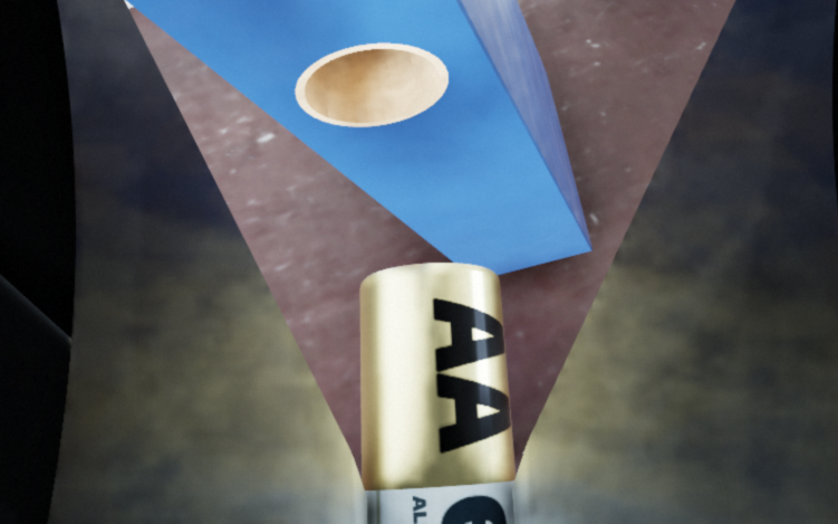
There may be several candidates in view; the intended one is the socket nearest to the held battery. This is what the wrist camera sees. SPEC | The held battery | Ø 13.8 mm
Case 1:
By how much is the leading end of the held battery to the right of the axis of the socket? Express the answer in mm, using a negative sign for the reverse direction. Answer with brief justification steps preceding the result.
Leading end at [429, 278], socket at [373, 88]
Gap along the axis ≈ 23.7 mm
Pushed straight in, it lands at [397, 77]
Its miss has a component of 25.8 px to the right
Scale that way ≈ 8.84 px/mm
Offset = 25.8 / 8.84 = 2.9 mm
Final answer: 2.9
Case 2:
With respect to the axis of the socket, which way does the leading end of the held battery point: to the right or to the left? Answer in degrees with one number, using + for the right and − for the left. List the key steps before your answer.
Leading end at [429, 278]
20 mm back along its center line: [439, 499]
If it were straight, that would be at [464, 496]
The difference has a component of 25.0 px to the left
At about 11.35 px/mm, that's 25.0 / 11.35 = 2.2 mm
Its back end leans asin(2.2 / 20) = 6° that way, so its leading end points to the right
Final answer: 6
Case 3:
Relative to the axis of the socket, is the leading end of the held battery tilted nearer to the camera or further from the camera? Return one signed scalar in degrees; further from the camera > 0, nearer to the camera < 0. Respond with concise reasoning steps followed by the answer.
If it were straight, the held battery would be seen about 73° from end-on
It's seen about 77° from end-on
Its back end leans 77 - 73 = 4° further from the camera, so its leading end points nearer to the camera
Final answer: -4
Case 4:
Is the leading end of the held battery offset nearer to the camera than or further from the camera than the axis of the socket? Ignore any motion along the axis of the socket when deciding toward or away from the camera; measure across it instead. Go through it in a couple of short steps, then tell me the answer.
Leading end at [429, 278], socket at [373, 88]
Gap along the axis ≈ 23.7 mm
Pushed straight in, it lands at [397, 77]
Its miss has a component of 7.3 px nearer to the camera
Scale that way ≈ 4.73 px/mm
Offset = 7.3 / 4.73 = 1.5 mm
Final answer: Nearer
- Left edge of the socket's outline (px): [305, 98]
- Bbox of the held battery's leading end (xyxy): [359, 260, 498, 294]
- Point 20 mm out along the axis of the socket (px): [396, 253]
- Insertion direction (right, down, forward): [-0.17, -0.89, 0.42]
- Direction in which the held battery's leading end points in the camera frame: [-0.06, -0.93, 0.37]
